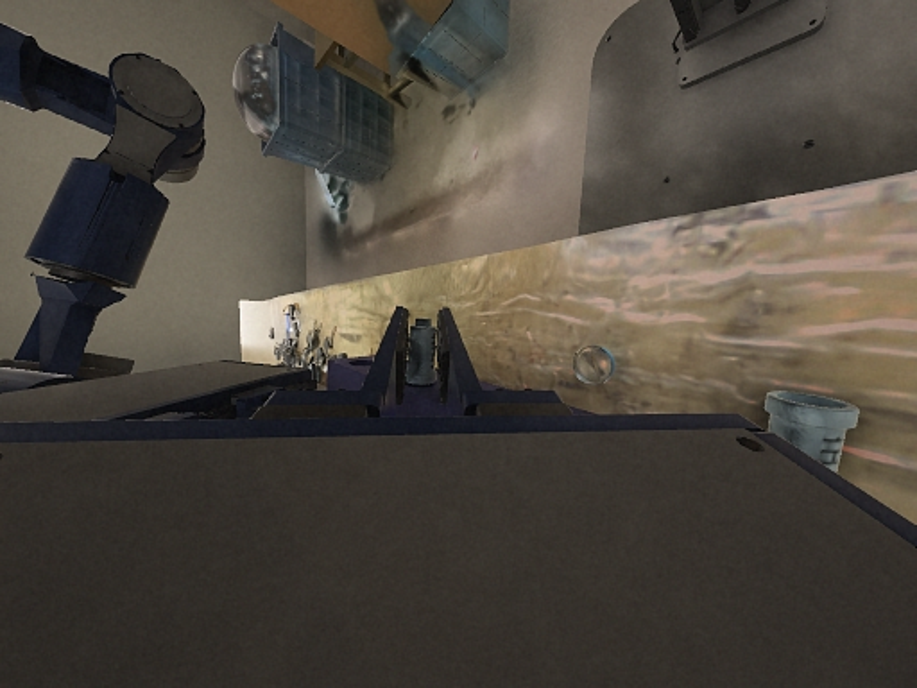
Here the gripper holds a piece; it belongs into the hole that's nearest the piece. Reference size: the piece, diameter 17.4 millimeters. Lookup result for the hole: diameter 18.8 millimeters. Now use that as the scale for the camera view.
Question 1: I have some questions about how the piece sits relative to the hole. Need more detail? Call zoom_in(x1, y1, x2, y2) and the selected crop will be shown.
zoom_in(290, 270, 470, 450)
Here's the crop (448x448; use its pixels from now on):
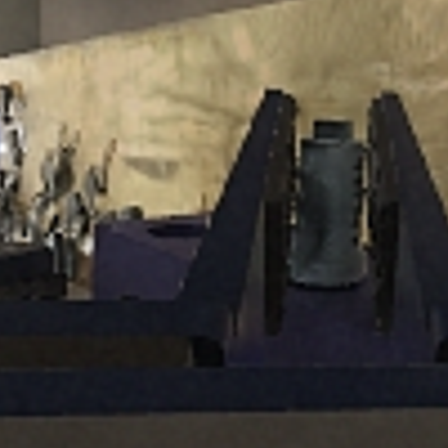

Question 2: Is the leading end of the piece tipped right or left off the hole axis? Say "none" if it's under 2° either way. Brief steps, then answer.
Leading end at [325, 272]
30 mm back along its center line: [333, 136]
If it were straight, that would be at [332, 136]
The difference has a component of 0.5 px right
At about 4.75 px/mm, that's 0.5 / 4.75 = 0.1 mm
Its tail end leans asin(0.1 / 30) = 0° that way
So: none

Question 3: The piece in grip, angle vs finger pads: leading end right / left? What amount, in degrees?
left, 2°

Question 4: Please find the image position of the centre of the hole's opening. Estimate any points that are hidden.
[324, 280]

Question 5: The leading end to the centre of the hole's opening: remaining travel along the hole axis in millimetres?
2.7 mm

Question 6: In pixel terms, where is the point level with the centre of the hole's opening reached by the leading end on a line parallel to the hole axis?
[324, 284]

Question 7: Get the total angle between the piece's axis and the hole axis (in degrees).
2°
